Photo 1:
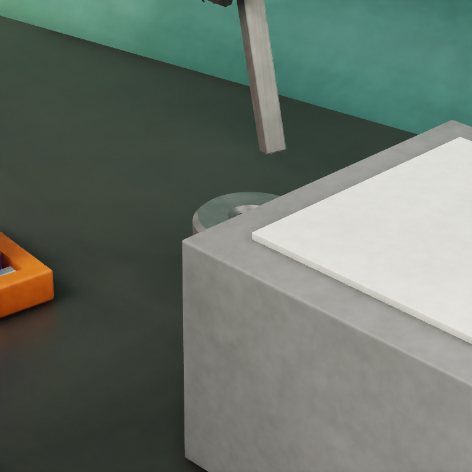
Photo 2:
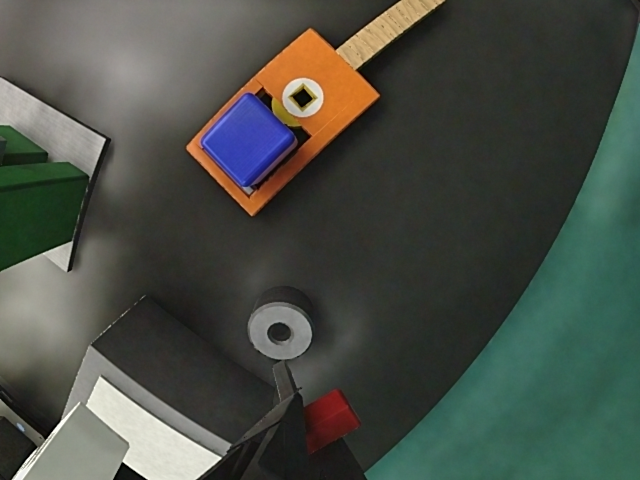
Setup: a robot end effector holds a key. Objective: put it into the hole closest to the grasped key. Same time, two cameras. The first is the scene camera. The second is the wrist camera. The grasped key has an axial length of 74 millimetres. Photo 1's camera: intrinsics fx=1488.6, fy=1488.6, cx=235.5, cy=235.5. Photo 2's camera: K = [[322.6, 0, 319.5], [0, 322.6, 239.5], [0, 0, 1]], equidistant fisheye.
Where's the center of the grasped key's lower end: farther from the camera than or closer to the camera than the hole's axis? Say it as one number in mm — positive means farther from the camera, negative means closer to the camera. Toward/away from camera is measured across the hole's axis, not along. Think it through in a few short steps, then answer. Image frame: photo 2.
Photo 2: leading end at [281, 367], hole at [280, 334]
Photo 1: leading end at [273, 151], hole at [250, 215]
Let g be the gap along the axis, d the offset away from photo 2's camera, and s the offset to the right in photo 2
s ≈ 3.5 mm
In photo 2 it looks 19.5 mm out along the axis: 0.51 g + 0.86 d - 0.01 s = 19.5
In photo 1 it looks 23.9 mm out along the axis: 0.89 g - 0.12 d + 0.44 s = 23.9
Solving: g = 26.1 mm, d = 7.2 mm
So: 7.2
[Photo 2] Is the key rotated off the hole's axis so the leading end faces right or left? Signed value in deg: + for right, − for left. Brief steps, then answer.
Leading end at [281, 367]
30 mm back along its center line: [288, 391]
If it were straight, that would be at [276, 400]
The difference has a component of 10.4 px right
At about 2.0 px/mm, that's 10.4 / 2.0 = 5.2 mm
Its back end leans asin(5.2 / 30) = 10° that way, so its leading end points left
So: -10
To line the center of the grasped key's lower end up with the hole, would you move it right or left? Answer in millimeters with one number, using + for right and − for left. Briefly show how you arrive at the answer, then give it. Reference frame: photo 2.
Leading end at [281, 367], hole at [280, 334]
Gap along the axis ≈ 26.1 mm
Pushed straight in, it lands at [284, 344]
Its miss has a component of 5.4 px right
Scale that way ≈ 1.54 px/mm
Offset = 5.4 / 1.54 = 3.5 mm
So: -3.5
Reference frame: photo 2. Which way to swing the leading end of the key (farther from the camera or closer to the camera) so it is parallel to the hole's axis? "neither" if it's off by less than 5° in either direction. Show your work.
Leading end at [281, 367]
30 mm back along its center line: [288, 391]
If it were straight, that would be at [276, 400]
The difference has a component of 9.3 px closer to the camera
At about 1.44 px/mm, that's 9.3 / 1.44 = 6.5 mm
Its back end leans asin(6.5 / 30) = 13° that way, so its leading end points farther from the camera
So: Closer
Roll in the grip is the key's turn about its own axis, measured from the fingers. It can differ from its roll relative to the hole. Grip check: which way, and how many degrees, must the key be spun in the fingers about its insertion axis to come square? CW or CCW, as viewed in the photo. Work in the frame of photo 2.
CCW 14°
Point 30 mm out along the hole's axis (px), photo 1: [251, 142]
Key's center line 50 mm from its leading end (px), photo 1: [252, 16]
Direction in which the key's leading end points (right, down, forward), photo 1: [0.15, 0.96, 0.25]
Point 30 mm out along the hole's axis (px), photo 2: [275, 360]
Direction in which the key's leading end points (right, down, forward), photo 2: [-0.23, -0.05, 0.97]
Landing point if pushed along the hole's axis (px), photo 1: [271, 213]
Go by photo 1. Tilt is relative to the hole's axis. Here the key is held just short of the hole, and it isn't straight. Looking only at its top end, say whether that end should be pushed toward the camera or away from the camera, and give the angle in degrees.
Toward the camera, 13°
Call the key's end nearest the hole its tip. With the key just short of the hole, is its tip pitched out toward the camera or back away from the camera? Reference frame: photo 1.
Out toward the camera
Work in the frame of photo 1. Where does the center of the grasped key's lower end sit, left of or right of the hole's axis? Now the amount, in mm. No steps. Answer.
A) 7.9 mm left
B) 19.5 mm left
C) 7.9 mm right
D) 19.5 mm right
C
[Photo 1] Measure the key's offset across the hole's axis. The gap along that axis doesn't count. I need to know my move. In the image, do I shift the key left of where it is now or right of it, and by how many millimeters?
Left of it, 7.9 mm
